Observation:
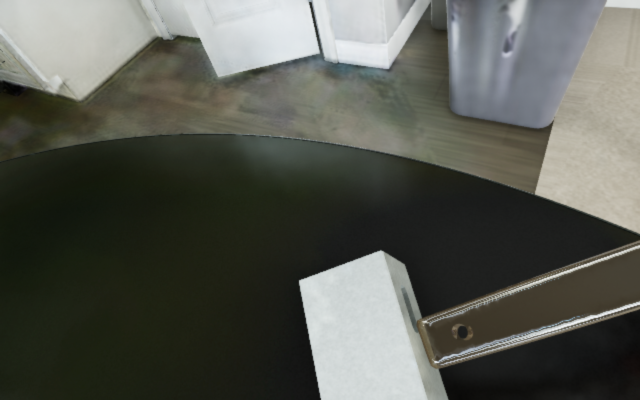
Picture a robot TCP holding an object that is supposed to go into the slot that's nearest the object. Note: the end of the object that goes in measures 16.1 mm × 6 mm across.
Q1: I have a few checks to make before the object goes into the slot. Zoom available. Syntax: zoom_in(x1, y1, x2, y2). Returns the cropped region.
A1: zoom_in(390, 190, 600, 400)
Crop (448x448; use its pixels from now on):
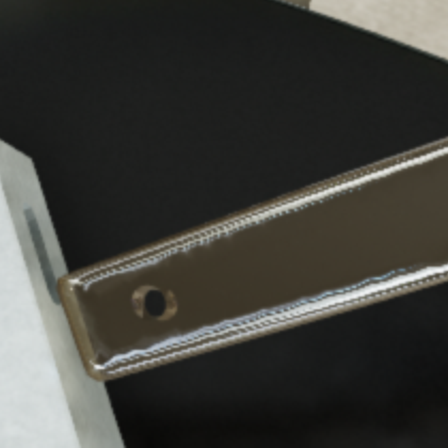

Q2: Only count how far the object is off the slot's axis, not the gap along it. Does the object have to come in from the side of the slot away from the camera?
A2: No

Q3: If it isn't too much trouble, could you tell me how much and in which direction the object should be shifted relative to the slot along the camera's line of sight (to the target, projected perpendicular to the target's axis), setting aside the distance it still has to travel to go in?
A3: 5.0 mm away from the camera

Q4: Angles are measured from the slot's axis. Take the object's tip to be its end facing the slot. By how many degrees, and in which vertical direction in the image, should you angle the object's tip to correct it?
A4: 4° up

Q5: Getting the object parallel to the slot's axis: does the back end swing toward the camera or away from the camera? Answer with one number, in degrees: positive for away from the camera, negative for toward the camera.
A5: 7

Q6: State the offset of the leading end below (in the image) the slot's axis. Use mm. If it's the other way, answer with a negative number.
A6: 12.4

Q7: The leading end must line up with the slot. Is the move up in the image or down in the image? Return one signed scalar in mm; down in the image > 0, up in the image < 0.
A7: -12.4
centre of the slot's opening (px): (41, 252)
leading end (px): (72, 330)
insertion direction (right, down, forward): [-0.86, 0.38, 0.34]
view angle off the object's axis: 69°
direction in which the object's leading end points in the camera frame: [-0.78, 0.46, 0.43]
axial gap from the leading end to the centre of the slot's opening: 1.9 mm
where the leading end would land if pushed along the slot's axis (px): (61, 333)
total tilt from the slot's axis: 8°
